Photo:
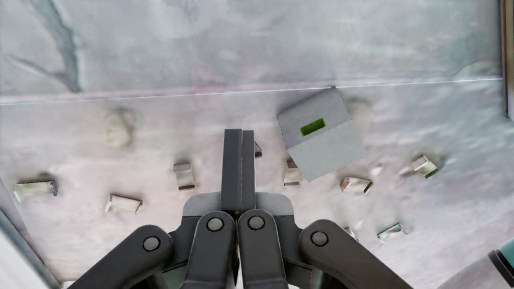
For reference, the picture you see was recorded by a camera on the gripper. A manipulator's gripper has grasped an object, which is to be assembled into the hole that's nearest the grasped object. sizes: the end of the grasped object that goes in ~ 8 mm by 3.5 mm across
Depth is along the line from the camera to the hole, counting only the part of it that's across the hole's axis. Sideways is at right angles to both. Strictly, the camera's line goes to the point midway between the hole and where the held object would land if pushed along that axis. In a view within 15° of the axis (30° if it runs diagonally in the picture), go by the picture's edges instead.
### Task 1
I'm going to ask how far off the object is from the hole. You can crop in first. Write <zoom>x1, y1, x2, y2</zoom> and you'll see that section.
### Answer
<zoom>140, 50, 370, 280</zoom>
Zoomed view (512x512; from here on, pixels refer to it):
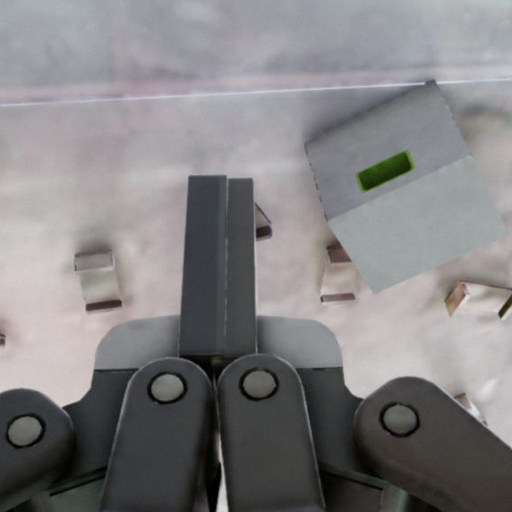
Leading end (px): (253, 235)
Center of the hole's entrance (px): (384, 171)
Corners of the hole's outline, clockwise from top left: (357, 173), (405, 151), (412, 169), (364, 191)
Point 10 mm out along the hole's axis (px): (364, 135)
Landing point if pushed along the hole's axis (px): (257, 240)
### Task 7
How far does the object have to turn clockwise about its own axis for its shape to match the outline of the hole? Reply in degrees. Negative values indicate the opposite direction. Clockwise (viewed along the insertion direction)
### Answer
-13
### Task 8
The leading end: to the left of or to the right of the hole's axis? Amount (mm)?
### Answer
26.9 mm left
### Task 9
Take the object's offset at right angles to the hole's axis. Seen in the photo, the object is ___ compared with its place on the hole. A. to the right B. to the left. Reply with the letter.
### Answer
B
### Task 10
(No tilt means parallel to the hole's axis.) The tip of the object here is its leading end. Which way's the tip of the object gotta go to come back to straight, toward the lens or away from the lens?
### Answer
Toward
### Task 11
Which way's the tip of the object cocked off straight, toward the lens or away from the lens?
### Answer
Away
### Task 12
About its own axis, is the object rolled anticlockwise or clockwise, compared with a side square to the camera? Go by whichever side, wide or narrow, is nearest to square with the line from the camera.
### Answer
Clockwise
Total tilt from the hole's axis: 8 degrees
